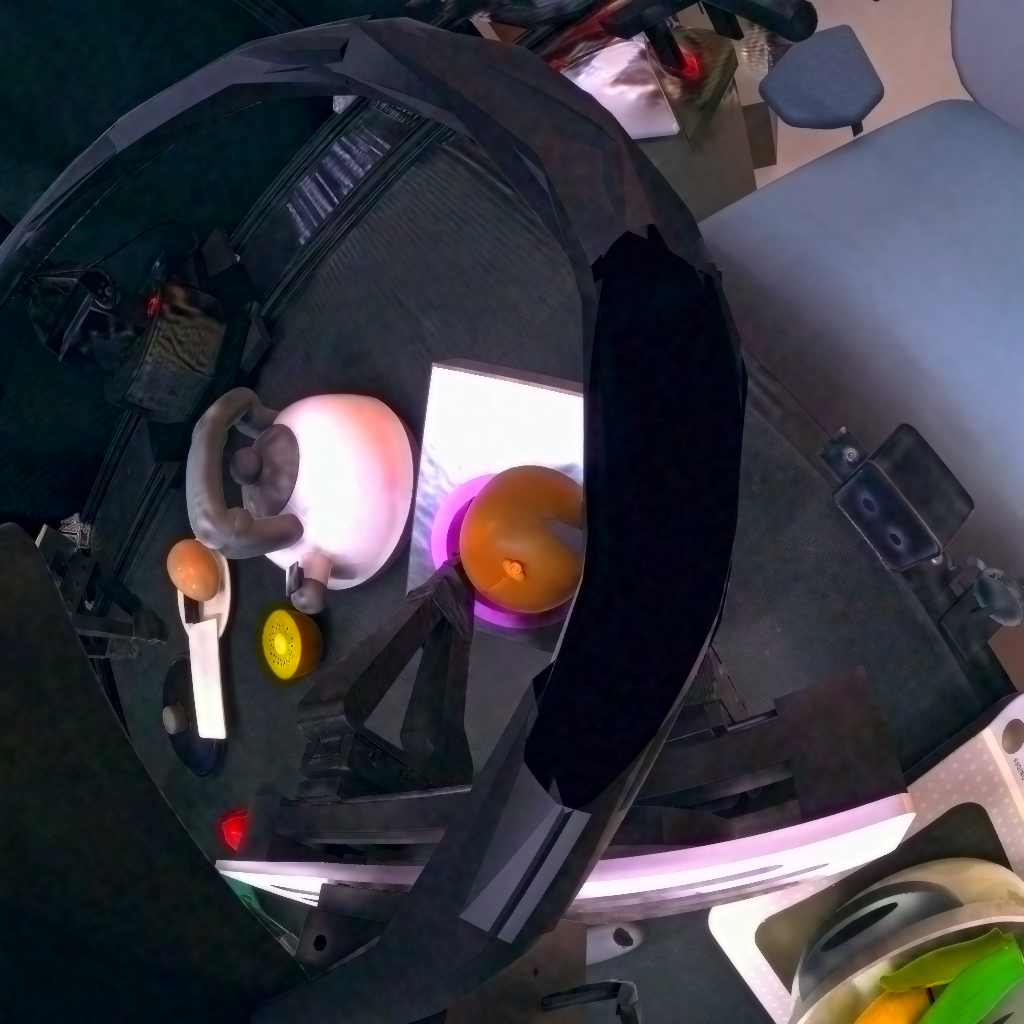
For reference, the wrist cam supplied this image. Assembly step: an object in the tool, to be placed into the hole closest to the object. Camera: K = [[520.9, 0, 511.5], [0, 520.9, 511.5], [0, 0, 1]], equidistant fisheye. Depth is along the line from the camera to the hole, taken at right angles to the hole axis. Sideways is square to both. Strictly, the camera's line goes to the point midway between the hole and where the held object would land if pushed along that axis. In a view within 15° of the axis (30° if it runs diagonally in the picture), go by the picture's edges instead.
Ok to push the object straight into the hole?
Not yet. Shift the object 3 mm left and 15 mm away from the camera. Then slide it straight in.
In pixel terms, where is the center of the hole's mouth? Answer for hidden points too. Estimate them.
x=511, y=555
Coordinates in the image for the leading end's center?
x=537, y=528
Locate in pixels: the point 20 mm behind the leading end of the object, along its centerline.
x=524, y=552
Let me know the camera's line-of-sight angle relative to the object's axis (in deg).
25°
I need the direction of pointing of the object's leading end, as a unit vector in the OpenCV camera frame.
[0.25, -0.34, 0.91]
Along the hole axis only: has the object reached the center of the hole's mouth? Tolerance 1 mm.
yes
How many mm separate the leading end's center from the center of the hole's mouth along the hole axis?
0 mm
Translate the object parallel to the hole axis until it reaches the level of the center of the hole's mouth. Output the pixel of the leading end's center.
x=537, y=528
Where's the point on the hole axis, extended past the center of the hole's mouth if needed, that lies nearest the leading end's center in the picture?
x=511, y=556
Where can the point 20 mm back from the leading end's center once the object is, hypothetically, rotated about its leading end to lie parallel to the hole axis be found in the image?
x=524, y=552
